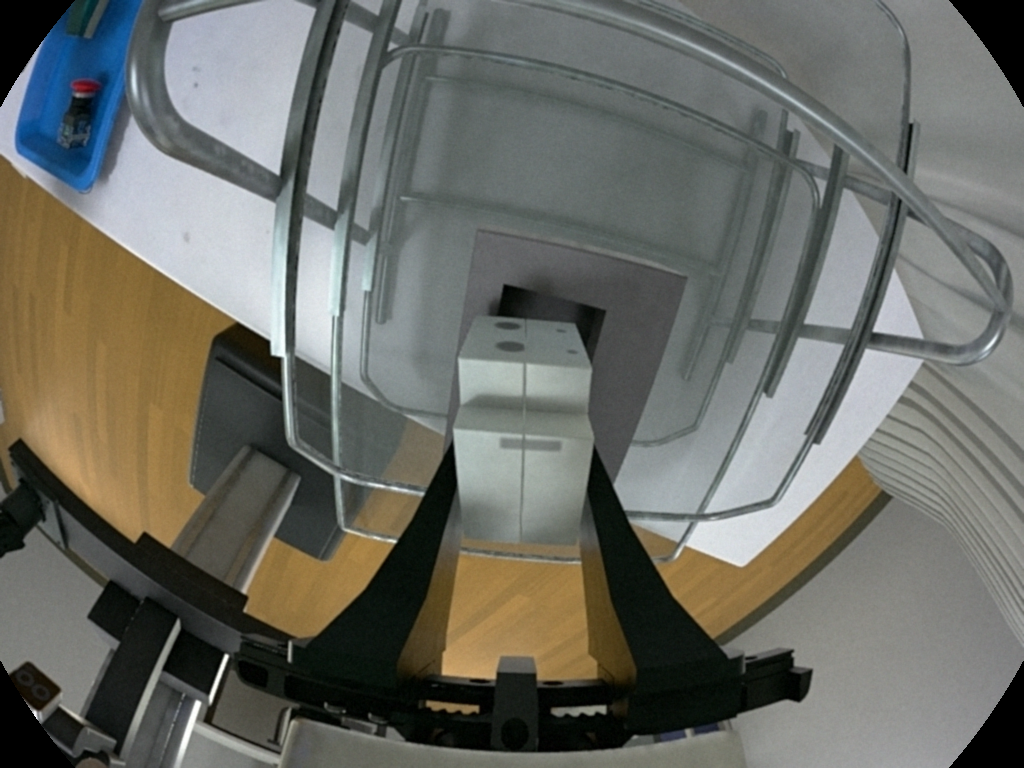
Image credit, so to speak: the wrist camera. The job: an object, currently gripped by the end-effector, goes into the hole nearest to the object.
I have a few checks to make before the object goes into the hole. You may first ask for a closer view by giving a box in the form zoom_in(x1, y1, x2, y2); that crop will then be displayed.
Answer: zoom_in(390, 180, 760, 550)
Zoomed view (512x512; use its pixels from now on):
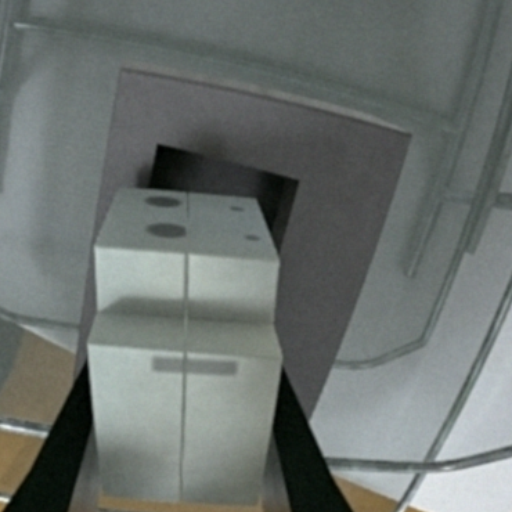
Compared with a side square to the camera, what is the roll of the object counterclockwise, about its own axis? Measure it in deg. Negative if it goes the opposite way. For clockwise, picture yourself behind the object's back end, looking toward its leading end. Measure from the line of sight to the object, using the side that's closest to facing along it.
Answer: -1
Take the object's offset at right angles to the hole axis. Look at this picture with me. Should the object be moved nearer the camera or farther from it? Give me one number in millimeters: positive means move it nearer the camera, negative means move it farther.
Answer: +1.9 mm
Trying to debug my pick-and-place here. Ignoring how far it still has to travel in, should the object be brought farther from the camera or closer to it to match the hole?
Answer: Closer
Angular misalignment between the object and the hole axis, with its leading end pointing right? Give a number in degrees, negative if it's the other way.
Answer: 5
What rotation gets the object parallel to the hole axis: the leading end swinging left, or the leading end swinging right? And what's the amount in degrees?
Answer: Left, 5°
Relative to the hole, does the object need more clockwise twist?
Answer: Yes.
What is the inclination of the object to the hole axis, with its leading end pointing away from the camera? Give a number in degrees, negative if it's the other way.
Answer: -3
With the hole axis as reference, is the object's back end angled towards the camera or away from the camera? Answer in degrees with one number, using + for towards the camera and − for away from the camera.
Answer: -3
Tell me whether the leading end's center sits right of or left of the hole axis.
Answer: Left
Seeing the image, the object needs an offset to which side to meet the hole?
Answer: The right
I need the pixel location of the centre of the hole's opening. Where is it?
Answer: (199, 290)
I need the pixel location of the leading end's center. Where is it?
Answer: (184, 312)
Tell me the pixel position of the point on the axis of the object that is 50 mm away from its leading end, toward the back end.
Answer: (182, 454)
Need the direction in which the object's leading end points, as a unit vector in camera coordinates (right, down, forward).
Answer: [0.03, -0.50, 0.87]
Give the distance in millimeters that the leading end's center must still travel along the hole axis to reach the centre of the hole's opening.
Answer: 6.7 mm
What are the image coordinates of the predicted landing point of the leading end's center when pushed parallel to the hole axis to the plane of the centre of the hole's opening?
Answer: (182, 300)
